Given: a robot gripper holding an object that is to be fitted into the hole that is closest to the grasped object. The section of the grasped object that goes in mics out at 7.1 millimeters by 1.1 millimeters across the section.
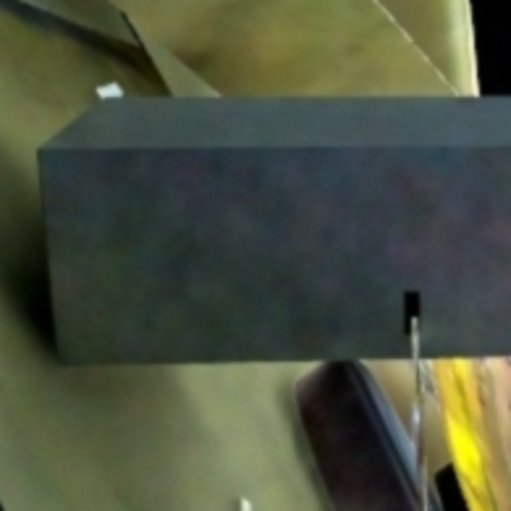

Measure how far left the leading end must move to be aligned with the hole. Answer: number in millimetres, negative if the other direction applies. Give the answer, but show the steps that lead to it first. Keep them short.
Leading end at [414, 331], hole at [412, 313]
Gap along the axis ≈ 0.9 mm
Pushed straight in, it lands at [414, 329]
Its miss has a component of 2.1 px right
Scale that way ≈ 4.68 px/mm
Offset = 2.1 / 4.68 = 0.4 mm
So: 0.4
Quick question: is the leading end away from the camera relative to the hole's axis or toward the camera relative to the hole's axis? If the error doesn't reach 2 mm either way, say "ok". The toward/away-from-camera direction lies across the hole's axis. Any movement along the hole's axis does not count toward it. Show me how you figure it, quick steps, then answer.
Leading end at [414, 331], hole at [412, 313]
Gap along the axis ≈ 0.9 mm
Pushed straight in, it lands at [414, 329]
Its miss has a component of 16.9 px away from the camera
Scale that way ≈ 4.34 px/mm
Offset = 16.9 / 4.34 = 3.9 mm
So: away
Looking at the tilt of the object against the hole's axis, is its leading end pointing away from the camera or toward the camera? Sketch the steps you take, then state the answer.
If it were straight, the object would be seen about 24° from end-on
It's seen about 28° from end-on
Its tail end leans 28 - 24 = 4° away from the camera, so its leading end points toward the camera
So: toward
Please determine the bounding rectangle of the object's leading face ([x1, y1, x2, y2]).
[412, 316, 417, 346]
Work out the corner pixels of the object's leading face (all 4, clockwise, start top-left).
[412, 316], [417, 316], [417, 346], [412, 346]
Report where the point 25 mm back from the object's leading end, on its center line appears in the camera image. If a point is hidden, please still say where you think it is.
[416, 393]
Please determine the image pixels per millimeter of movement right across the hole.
4.7
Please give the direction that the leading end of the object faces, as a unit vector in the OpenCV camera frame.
[-0.07, -0.33, 0.94]
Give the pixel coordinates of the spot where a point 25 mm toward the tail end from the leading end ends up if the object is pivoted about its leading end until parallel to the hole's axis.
[416, 384]
